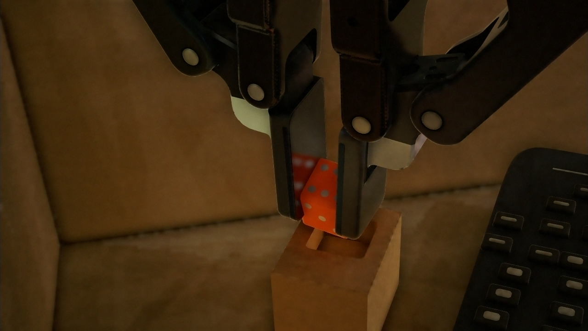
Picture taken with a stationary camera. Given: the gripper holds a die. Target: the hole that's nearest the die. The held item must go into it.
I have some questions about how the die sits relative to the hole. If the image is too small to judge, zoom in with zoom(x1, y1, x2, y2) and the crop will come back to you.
zoom(270, 130, 430, 290)
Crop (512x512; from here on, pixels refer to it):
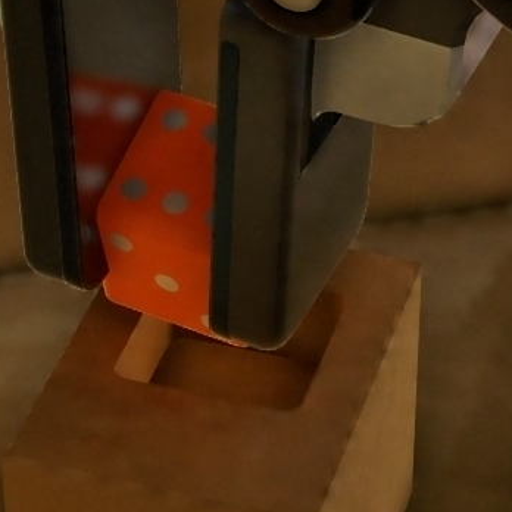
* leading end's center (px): x=210, y=266
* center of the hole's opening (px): x=231, y=334
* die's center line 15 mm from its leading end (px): x=196, y=169
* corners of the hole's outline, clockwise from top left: x=171, y=260, x=350, y=294, x=297, y=414, x=109, y=375
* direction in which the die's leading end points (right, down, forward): [0.13, 0.61, 0.78]
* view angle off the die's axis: 35°
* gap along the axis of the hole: 4.1 mm
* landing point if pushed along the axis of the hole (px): x=211, y=301
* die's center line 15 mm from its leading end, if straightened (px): x=209, y=134
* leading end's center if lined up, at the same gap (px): x=231, y=299
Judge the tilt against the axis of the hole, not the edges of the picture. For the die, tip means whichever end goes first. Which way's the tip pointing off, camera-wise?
Away from the camera.
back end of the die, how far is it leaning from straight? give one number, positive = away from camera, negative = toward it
-17°
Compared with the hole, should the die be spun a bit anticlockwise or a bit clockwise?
anticlockwise
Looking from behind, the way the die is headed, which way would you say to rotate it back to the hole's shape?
Counterclockwise.
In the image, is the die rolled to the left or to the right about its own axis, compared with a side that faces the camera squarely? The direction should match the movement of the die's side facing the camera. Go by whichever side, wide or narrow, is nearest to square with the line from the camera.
left
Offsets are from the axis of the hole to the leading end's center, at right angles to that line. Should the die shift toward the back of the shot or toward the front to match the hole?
Toward the front
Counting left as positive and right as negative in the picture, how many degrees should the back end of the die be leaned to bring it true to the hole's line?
-4°
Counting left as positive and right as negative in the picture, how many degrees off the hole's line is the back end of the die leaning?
4°
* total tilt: 18°
